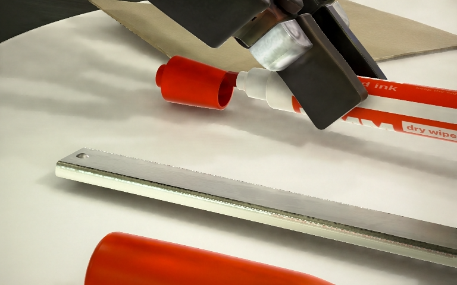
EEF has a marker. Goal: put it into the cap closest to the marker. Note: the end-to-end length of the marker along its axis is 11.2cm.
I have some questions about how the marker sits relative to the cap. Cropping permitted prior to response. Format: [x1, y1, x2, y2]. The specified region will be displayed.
[180, 0, 300, 120]
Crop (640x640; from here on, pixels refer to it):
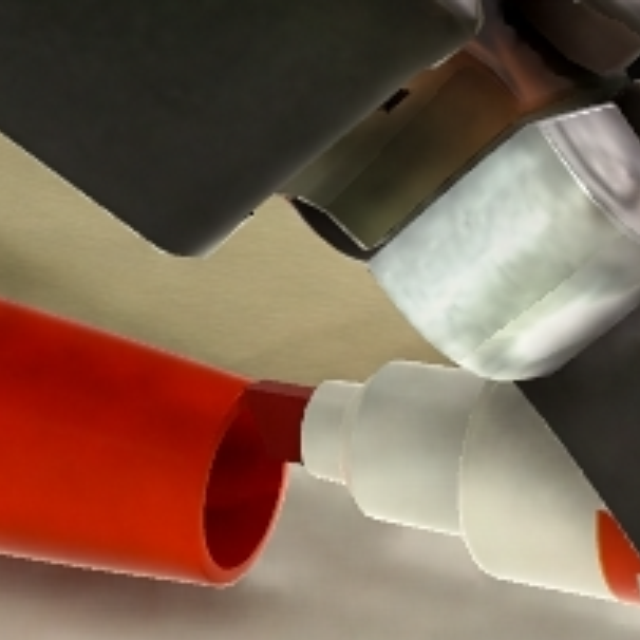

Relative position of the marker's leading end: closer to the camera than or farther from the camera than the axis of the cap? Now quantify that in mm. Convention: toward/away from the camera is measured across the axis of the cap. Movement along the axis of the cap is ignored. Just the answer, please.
3 mm closer

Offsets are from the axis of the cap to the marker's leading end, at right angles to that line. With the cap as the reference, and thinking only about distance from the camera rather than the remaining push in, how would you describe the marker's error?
Closer to the camera than the target

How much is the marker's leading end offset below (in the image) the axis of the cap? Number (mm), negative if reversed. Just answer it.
-6

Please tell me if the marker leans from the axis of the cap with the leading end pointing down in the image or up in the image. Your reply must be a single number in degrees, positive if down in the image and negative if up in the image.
3.2

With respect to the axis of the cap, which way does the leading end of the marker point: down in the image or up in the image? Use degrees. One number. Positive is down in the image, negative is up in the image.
3.2

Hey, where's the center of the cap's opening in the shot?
[243, 486]

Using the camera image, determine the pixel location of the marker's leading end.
[251, 403]

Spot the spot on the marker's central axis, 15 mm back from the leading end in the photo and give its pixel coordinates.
[442, 435]

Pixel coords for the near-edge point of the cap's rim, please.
[208, 478]

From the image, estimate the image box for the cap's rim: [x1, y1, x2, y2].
[203, 403, 283, 567]

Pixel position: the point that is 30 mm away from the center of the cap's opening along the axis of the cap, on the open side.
[626, 576]

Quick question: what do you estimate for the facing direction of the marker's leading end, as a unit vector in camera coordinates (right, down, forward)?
[-0.89, -0.17, 0.43]

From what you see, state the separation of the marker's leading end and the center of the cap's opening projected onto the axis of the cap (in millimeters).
0

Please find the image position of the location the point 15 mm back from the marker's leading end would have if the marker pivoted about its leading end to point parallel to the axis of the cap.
[441, 447]

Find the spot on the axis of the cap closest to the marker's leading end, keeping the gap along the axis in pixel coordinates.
[248, 487]
